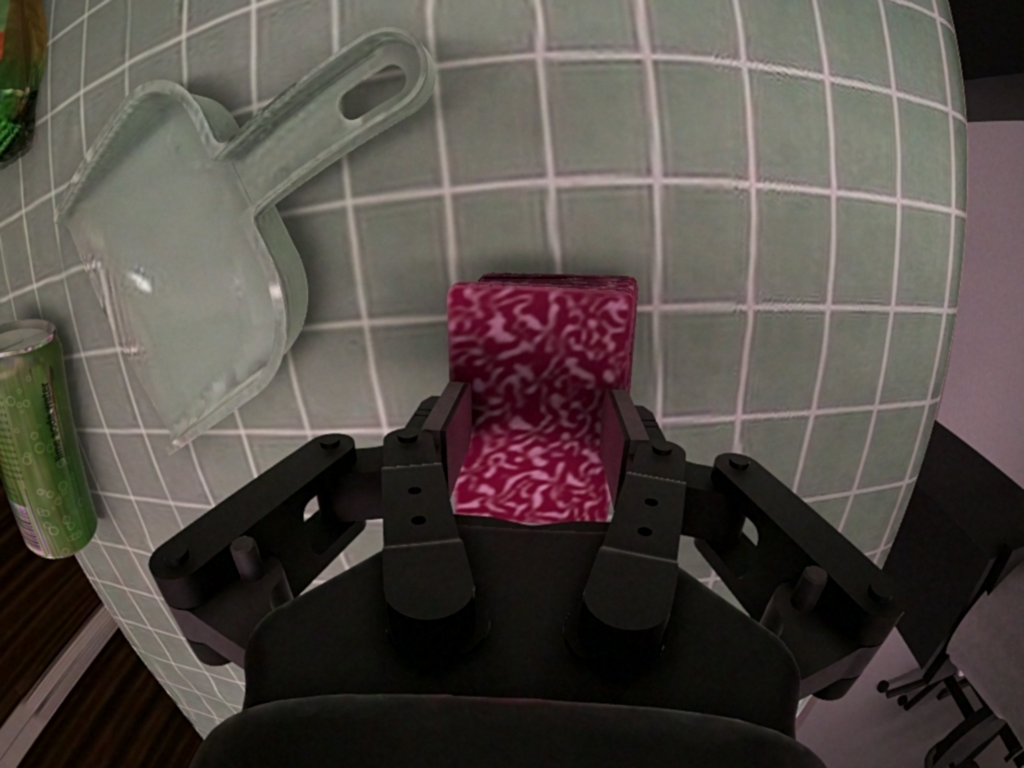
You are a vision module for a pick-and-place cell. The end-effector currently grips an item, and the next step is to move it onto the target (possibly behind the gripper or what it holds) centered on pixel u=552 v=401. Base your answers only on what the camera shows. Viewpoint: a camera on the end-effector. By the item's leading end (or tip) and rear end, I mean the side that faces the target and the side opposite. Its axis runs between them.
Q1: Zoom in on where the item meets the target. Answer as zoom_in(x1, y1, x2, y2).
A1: zoom_in(310, 150, 780, 620)
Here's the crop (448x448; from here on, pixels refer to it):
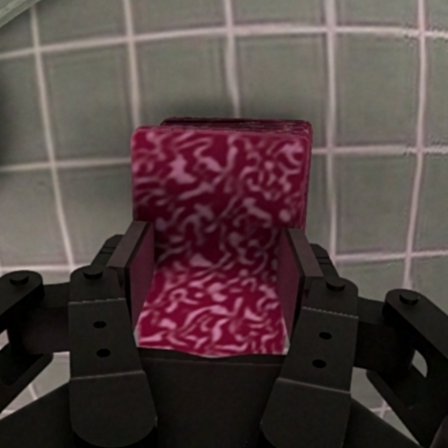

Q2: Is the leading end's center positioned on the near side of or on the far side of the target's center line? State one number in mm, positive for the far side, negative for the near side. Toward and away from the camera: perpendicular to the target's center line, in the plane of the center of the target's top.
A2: -3.4

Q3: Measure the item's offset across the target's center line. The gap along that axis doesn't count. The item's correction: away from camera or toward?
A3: Away from the camera.

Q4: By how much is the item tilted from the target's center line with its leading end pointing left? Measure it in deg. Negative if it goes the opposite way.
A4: -1

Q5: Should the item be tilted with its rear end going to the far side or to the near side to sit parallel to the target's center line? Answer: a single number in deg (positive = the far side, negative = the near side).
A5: -1

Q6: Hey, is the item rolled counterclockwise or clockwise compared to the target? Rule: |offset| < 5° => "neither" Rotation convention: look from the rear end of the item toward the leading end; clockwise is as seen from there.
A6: neither

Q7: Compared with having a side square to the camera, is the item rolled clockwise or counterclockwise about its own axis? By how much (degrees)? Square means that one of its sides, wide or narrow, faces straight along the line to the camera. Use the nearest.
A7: 1° clockwise

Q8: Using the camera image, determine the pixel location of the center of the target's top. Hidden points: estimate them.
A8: [231, 239]

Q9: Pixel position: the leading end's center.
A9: [216, 253]

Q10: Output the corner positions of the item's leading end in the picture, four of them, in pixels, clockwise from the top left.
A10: [133, 124], [311, 132], [282, 355], [139, 348]

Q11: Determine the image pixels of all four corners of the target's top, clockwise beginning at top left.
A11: [155, 125], [312, 129], [291, 334], [161, 331]

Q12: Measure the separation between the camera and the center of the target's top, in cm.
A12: 18.0 cm

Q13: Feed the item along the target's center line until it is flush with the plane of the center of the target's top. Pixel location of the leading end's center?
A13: [216, 232]
